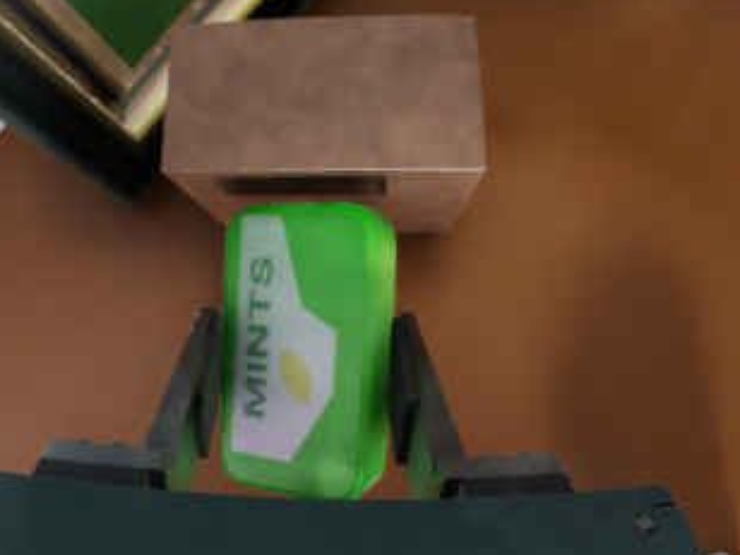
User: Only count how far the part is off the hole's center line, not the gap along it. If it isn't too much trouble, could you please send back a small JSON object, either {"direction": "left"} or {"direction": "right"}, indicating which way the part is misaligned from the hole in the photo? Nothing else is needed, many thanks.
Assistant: {"direction": "right"}
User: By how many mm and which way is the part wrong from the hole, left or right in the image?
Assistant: 2.8 mm right
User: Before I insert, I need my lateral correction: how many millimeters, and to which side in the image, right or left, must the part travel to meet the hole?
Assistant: 2.8 mm, left
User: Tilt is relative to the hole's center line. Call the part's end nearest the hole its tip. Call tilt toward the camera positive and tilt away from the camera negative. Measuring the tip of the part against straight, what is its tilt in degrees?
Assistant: +7°
